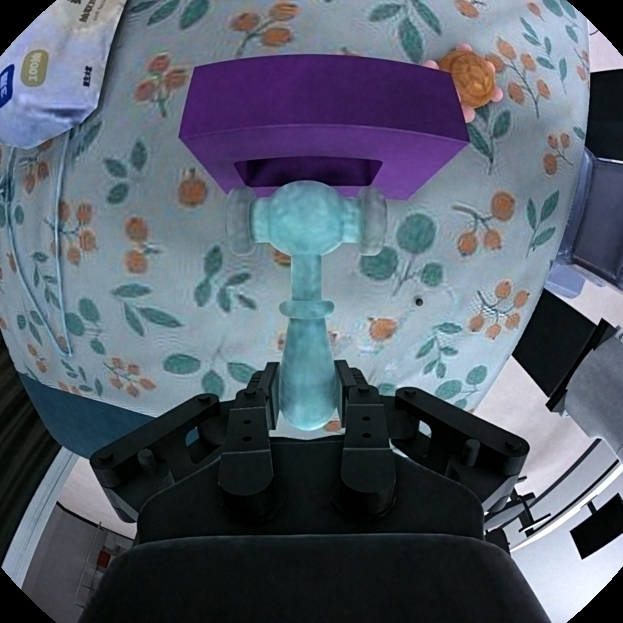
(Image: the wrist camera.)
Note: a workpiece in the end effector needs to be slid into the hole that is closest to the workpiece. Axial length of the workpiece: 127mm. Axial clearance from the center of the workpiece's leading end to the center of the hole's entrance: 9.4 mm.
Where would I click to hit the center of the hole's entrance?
(308, 172)
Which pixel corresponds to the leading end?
(306, 182)
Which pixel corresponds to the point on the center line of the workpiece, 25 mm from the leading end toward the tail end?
(306, 232)
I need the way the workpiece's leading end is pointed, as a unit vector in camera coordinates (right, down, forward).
[0.00, -0.99, -0.15]
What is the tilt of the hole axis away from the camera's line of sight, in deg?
65°
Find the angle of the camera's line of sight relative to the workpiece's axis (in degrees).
72°
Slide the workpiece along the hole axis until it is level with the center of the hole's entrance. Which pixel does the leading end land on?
(305, 165)
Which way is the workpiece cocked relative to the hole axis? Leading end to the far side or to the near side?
near side
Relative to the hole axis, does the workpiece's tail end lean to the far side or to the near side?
far side
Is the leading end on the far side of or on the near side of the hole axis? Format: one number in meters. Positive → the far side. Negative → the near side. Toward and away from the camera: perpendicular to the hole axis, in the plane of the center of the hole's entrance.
-0.009
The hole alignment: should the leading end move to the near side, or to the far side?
far side
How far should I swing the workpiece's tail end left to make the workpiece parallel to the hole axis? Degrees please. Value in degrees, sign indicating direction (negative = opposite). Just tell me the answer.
-1
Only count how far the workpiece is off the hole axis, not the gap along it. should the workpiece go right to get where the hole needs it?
yes
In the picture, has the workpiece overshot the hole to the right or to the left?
It has overshot to the left.
